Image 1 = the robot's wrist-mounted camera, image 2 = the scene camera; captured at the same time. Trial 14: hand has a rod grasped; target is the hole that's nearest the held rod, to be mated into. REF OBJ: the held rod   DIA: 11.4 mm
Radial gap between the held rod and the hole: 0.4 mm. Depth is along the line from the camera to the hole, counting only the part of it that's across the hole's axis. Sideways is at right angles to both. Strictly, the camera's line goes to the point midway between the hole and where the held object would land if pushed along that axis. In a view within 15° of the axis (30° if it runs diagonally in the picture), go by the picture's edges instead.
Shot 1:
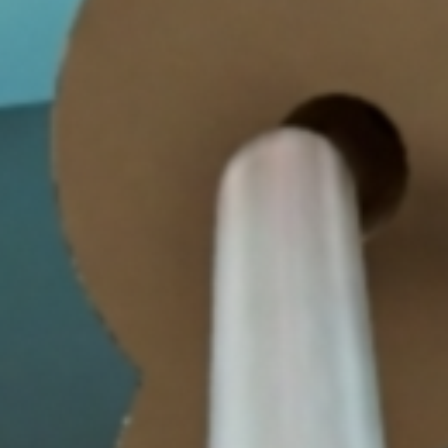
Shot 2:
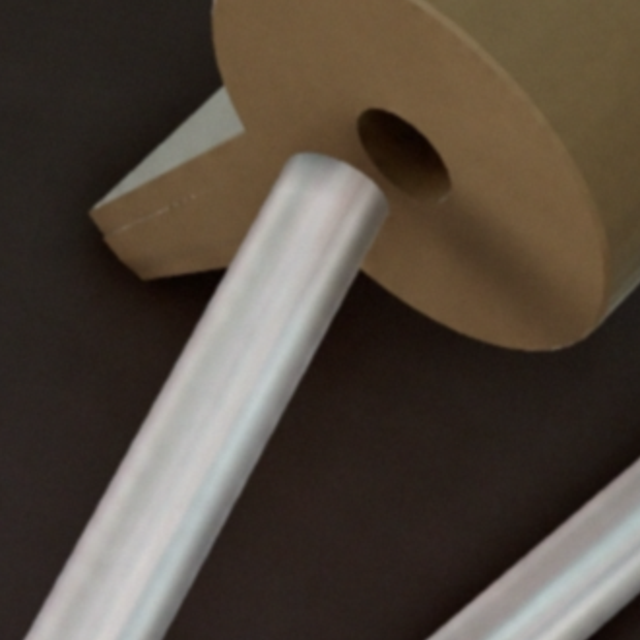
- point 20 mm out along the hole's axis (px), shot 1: (277, 232)
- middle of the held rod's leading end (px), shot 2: (337, 187)
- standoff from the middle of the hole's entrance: 7 mm
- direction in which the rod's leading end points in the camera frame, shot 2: [0.41, -0.79, 0.46]

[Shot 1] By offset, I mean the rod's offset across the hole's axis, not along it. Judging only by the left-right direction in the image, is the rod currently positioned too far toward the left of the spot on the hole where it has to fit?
Yes

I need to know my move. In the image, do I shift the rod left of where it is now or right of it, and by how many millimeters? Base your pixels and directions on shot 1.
Right of it, 3 mm
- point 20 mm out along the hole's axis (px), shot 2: (276, 281)

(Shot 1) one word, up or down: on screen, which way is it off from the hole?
down

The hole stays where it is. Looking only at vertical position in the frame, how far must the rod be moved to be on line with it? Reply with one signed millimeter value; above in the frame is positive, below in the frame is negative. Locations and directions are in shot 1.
+1 mm
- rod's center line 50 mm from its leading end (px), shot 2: (114, 600)
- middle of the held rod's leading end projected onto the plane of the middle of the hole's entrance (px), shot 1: (307, 178)
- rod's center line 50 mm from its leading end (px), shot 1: (295, 423)
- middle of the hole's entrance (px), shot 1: (337, 170)
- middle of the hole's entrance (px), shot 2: (403, 156)

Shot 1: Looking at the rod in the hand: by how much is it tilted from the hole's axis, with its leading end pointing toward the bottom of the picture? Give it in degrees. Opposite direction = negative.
-2

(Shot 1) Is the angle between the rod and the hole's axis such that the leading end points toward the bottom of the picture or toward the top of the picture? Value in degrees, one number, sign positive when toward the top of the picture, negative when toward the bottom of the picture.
+2
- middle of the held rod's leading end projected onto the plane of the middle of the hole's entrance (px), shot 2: (382, 143)
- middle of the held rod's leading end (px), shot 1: (286, 200)

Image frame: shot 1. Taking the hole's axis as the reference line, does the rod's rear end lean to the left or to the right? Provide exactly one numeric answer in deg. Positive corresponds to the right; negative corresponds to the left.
+15
